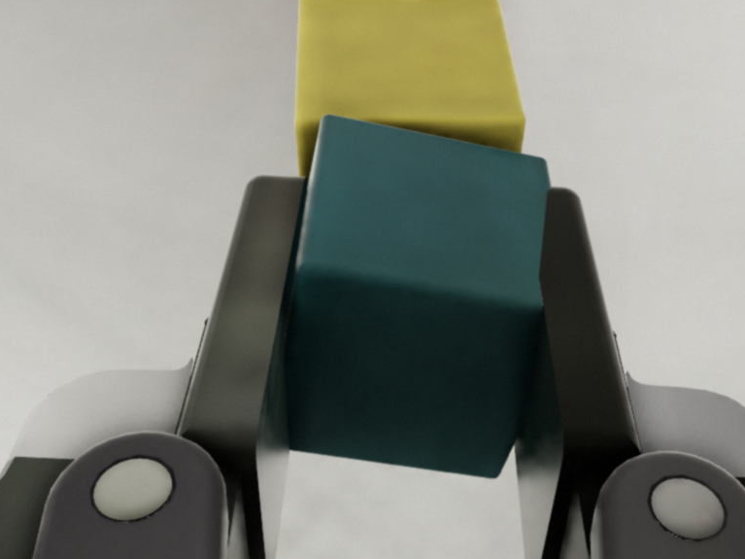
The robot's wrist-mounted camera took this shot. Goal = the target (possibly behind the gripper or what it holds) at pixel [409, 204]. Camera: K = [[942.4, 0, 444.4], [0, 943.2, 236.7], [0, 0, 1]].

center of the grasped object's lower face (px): [411, 222]
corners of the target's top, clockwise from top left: [292, 122], [529, 118], [506, 272], [306, 279]
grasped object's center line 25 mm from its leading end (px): [409, 382]
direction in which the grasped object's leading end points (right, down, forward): [-0.02, -0.63, 0.77]
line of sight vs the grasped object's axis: 38.4°
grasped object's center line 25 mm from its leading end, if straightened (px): [427, 403]
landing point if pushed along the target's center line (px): [410, 205]
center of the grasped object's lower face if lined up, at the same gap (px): [411, 221]
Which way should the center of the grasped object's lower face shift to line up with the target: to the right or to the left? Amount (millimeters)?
0 mm
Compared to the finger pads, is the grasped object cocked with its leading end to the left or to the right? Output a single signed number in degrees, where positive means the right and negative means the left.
-0.3
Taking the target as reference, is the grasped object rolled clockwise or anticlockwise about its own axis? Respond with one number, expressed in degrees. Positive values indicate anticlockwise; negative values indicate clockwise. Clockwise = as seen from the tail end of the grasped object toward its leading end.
-11.9
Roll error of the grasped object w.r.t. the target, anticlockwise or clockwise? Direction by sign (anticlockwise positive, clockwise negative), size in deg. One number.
-11.9
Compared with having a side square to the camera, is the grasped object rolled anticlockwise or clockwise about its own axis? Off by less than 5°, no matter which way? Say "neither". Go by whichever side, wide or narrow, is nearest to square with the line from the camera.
clockwise
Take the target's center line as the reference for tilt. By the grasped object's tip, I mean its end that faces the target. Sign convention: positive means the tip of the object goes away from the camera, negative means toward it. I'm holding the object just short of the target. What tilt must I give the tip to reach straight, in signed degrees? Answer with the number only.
-7.9
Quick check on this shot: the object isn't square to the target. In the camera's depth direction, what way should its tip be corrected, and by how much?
Toward the camera, 7.9°
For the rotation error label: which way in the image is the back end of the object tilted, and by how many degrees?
Left, 3.5°
